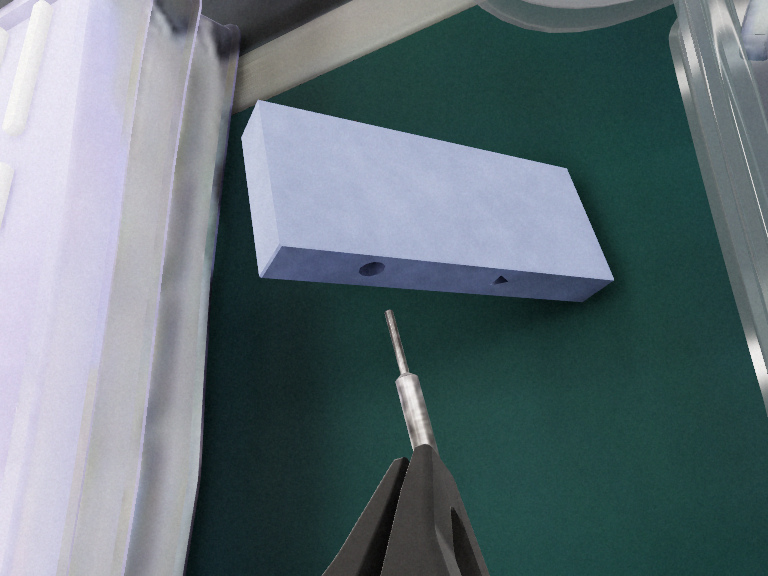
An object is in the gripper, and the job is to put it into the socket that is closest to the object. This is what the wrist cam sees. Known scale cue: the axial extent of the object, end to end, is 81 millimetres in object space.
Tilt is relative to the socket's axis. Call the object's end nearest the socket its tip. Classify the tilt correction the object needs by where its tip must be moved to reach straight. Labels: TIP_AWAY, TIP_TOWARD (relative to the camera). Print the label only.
TIP_AWAY

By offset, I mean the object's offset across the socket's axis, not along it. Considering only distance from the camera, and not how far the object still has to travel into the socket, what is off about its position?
It is too close to the camera

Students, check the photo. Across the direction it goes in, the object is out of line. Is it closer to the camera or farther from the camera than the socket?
Closer

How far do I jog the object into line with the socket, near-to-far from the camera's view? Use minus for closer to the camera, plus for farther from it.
+4.7 mm

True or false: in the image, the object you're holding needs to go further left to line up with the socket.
True

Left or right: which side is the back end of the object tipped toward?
Right
